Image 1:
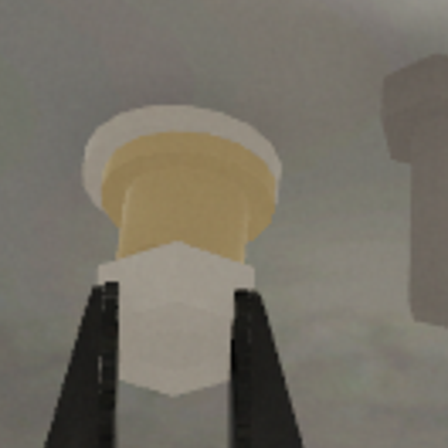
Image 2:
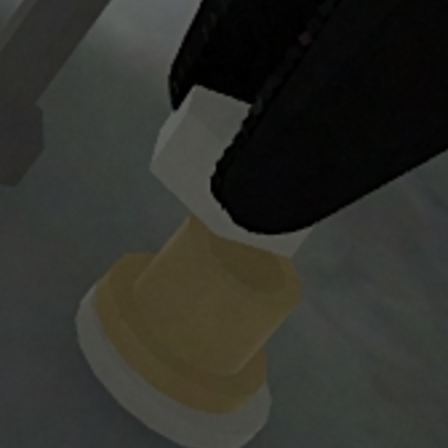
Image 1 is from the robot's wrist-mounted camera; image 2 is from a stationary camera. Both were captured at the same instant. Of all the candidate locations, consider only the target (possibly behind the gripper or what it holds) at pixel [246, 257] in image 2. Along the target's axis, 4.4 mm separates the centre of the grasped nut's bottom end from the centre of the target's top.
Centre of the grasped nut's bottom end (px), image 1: (175, 291)
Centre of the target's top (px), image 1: (178, 278)
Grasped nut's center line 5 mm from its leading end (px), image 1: (175, 350)
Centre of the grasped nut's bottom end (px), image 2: (224, 194)
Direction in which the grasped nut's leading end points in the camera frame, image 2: [-0.55, 0.67, 0.50]
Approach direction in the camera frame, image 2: [-0.60, 0.60, 0.53]
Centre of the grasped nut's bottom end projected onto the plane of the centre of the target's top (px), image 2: (188, 237)
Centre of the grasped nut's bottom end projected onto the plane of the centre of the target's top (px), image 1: (181, 241)

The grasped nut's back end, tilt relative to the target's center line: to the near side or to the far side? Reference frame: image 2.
Far side

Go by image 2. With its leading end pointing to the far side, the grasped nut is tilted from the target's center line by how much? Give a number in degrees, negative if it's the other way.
-3

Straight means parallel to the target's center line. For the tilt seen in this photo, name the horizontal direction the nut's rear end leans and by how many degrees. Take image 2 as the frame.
Left, 5°

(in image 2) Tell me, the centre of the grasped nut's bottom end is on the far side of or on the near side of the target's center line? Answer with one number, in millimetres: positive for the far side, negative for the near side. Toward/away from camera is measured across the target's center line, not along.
-3

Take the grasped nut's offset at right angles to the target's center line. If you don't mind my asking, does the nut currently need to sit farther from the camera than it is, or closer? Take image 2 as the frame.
farther

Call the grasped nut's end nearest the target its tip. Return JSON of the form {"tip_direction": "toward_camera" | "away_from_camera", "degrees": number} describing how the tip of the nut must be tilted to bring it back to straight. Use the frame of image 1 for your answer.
{"tip_direction": "toward_camera", "degrees": 2}
